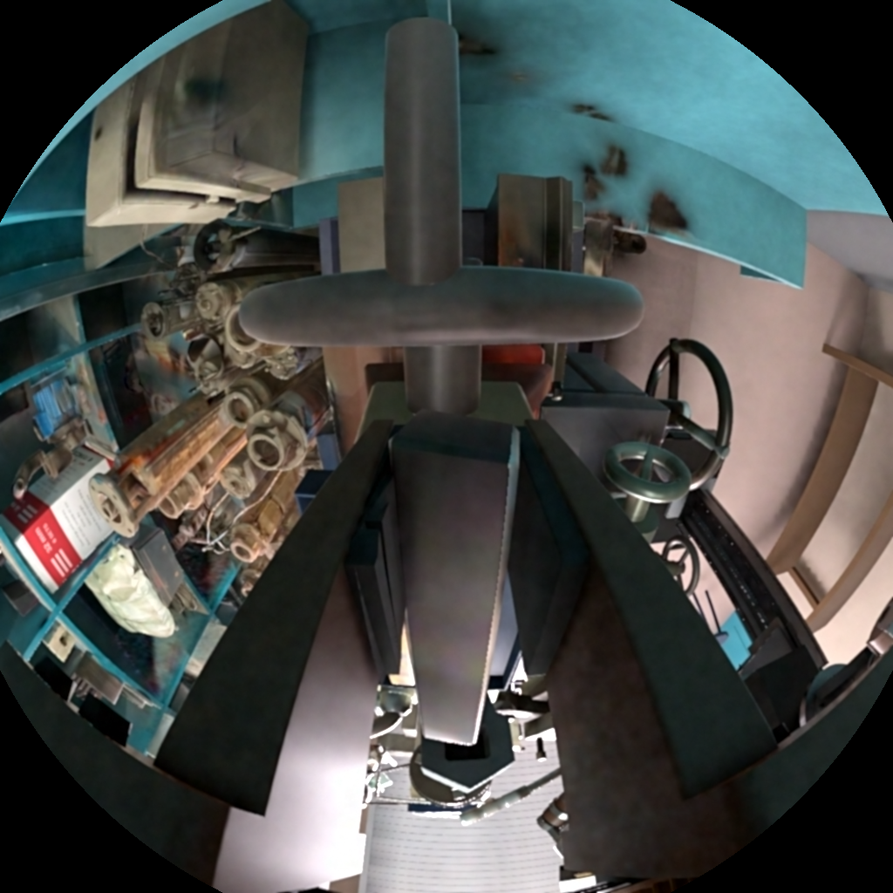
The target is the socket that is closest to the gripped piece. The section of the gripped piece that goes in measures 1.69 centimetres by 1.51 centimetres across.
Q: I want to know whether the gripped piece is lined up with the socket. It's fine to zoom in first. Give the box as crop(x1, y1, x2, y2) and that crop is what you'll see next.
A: crop(370, 590, 550, 770)
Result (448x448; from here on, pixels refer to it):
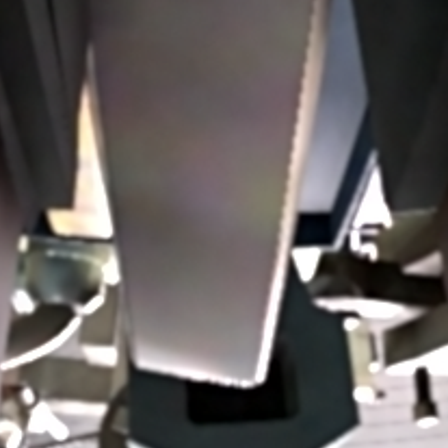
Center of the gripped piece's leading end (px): x=206, y=330
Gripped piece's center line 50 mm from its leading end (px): x=216, y=121
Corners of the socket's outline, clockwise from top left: x=183, y=338, x=292, y=331, x=301, y=418, x=187, y=425
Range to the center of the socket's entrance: 15.6 cm

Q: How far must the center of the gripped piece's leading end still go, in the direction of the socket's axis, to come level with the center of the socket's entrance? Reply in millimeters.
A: Unclear from nearly end-on: probably 21 to 37 mm. A look from the side would settle it.
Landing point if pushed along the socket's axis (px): x=202, y=379

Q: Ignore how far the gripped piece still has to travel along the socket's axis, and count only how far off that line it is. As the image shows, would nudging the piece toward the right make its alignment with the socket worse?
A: No

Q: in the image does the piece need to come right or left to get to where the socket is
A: right

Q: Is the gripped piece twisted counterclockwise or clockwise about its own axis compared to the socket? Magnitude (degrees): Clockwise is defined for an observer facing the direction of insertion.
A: Clockwise, 13.8°

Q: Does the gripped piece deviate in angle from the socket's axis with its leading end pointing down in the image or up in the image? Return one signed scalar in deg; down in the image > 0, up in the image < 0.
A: +7.3

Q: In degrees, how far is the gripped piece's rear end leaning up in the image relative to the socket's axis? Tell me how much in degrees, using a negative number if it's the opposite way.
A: +7.3
